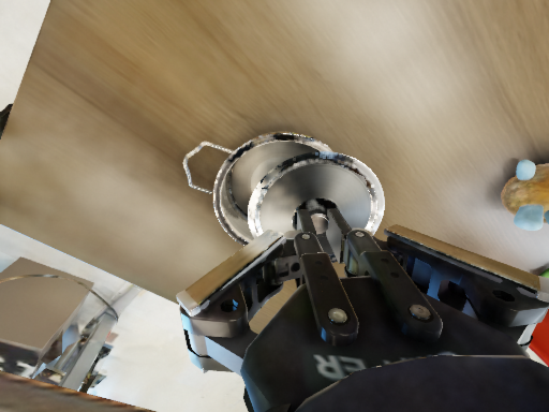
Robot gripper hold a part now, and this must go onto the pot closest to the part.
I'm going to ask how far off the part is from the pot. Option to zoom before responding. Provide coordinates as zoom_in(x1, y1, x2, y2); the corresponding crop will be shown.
zoom_in(180, 10, 500, 330)
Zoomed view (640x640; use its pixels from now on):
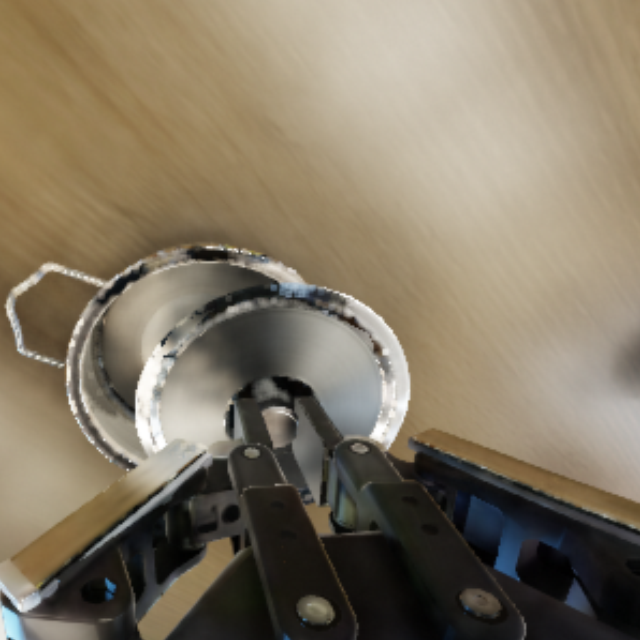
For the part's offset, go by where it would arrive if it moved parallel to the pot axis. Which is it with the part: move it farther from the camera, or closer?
Move it closer to the camera, 15.0 mm.
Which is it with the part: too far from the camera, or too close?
Too far from the camera, 15.0 mm.
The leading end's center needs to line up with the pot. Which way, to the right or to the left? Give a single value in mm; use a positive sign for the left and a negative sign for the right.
20.4
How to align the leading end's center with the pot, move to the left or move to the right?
Left
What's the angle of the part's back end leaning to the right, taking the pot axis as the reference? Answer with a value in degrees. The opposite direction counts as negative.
-1
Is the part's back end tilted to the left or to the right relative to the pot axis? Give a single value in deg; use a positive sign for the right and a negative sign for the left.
-1
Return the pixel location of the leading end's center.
[270, 411]
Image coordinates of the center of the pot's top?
[205, 385]
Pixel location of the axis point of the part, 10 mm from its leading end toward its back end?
[275, 427]
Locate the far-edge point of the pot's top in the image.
[235, 486]
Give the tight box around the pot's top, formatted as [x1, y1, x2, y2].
[65, 246, 343, 490]
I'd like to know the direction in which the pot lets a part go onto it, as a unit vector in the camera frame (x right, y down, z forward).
[-0.05, -0.51, 0.86]
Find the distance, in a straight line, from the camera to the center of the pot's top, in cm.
17.7 cm
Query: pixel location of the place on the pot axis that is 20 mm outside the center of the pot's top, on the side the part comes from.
[210, 416]
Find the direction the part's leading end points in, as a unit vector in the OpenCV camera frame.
[-0.03, -0.52, 0.85]
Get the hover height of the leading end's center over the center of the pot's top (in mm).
4.2 mm
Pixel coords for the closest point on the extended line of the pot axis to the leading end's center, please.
[206, 391]
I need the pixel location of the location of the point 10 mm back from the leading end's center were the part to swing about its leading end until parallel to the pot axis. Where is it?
[276, 426]
